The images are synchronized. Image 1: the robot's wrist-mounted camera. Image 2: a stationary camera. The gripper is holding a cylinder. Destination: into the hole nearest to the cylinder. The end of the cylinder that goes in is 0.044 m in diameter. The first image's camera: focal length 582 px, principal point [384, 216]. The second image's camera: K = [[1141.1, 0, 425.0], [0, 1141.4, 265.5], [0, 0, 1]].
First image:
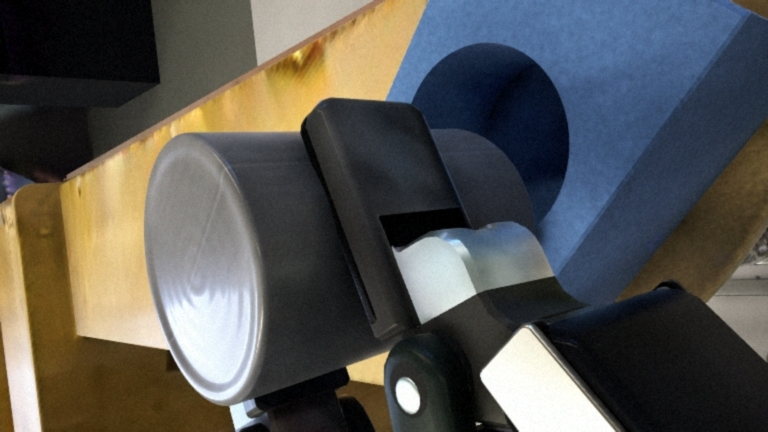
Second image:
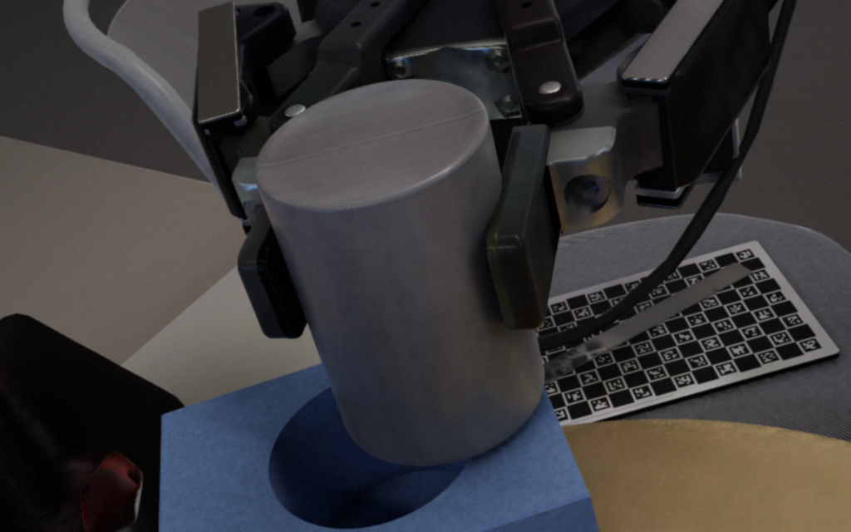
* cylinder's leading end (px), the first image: [454, 224]
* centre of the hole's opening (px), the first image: [476, 146]
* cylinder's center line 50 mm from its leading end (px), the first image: [262, 258]
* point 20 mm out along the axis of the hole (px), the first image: [413, 148]
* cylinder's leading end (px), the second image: [442, 390]
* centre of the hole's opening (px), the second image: [372, 442]
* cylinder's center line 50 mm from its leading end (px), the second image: [383, 193]
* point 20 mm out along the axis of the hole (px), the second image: [343, 371]
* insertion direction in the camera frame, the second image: [0.25, 0.79, 0.56]
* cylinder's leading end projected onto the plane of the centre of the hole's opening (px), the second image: [445, 397]
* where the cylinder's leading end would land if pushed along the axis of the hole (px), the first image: [460, 223]
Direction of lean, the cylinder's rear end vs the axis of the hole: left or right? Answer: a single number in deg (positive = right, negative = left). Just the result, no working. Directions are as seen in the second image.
1.3
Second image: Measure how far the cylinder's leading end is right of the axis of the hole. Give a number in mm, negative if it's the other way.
17.4
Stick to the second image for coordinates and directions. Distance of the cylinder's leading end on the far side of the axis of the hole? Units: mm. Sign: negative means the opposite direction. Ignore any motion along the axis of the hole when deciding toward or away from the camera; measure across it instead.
5.2
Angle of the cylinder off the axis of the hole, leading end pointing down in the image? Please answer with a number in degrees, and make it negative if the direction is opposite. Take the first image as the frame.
-0.7
